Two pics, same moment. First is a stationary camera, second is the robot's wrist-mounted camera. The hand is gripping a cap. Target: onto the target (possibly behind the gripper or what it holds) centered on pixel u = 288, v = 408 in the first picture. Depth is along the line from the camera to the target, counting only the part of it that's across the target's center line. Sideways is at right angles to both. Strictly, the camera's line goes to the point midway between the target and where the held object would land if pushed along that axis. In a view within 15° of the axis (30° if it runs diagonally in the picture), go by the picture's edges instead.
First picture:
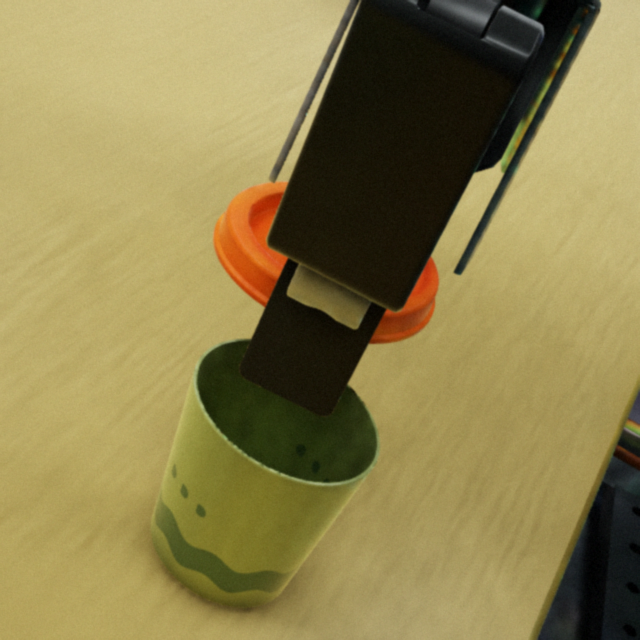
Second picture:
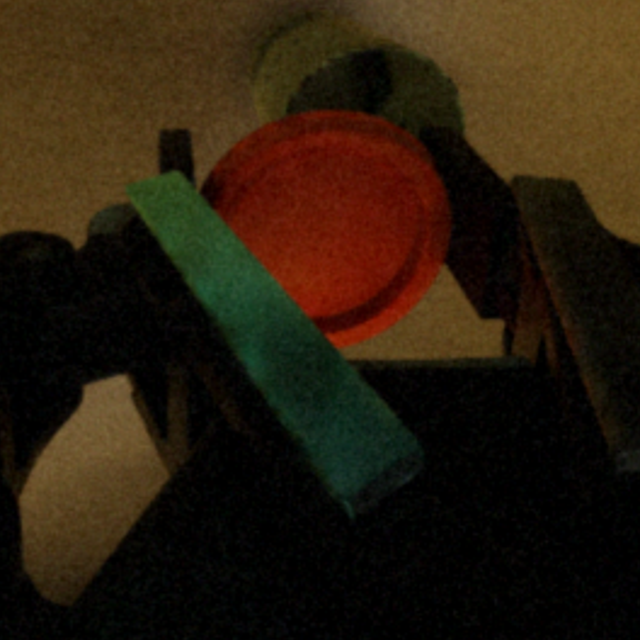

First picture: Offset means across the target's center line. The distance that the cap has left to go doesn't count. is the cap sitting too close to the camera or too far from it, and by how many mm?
too far from the camera, 18 mm
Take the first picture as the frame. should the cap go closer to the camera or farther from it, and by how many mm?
closer to the camera, 18 mm
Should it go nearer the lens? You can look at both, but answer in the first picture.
Yes
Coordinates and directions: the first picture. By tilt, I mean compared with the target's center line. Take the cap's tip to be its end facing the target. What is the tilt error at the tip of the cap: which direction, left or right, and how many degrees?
Right, 4°
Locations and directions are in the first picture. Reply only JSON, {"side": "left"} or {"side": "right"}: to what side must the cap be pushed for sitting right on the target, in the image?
{"side": "right"}
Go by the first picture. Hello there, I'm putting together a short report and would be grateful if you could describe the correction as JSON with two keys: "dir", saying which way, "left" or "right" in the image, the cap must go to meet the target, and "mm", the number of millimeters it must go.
{"dir": "right", "mm": 8}
